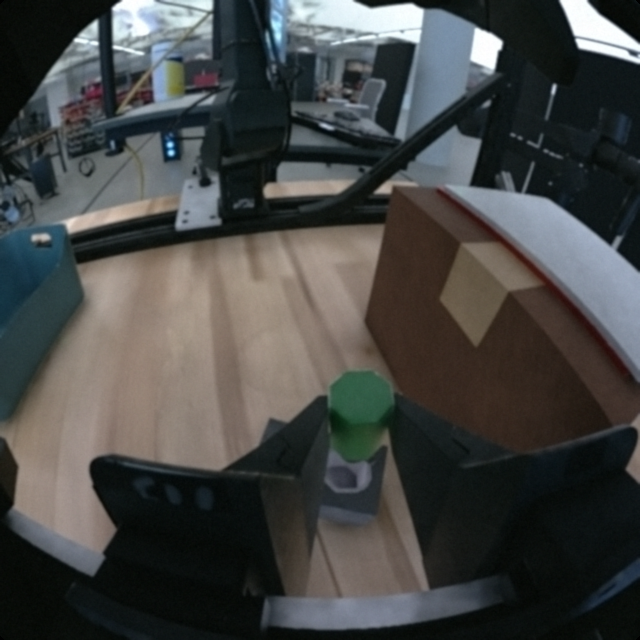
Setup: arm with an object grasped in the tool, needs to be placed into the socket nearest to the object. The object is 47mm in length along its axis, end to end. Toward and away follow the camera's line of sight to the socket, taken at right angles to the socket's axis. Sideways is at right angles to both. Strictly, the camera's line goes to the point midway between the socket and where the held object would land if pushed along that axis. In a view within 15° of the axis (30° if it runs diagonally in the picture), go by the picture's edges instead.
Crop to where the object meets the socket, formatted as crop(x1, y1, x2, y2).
crop(290, 370, 450, 530)
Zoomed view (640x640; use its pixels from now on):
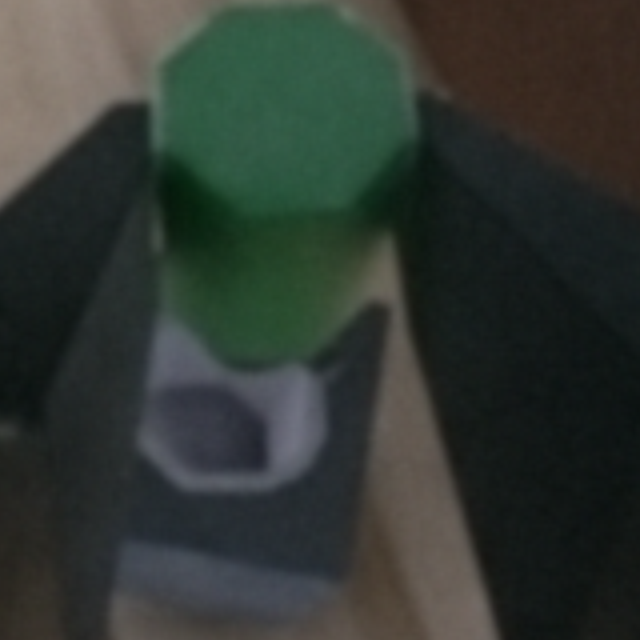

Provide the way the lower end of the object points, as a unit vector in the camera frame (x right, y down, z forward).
[0.04, 0.71, 0.70]

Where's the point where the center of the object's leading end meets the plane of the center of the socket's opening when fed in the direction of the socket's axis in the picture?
(226, 383)

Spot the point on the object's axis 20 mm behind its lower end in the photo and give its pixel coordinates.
(266, 244)

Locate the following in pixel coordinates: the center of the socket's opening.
(224, 395)

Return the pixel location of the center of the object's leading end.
(255, 320)

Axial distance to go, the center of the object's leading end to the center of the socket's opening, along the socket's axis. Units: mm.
22.3 mm

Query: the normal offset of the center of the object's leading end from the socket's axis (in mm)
1.5
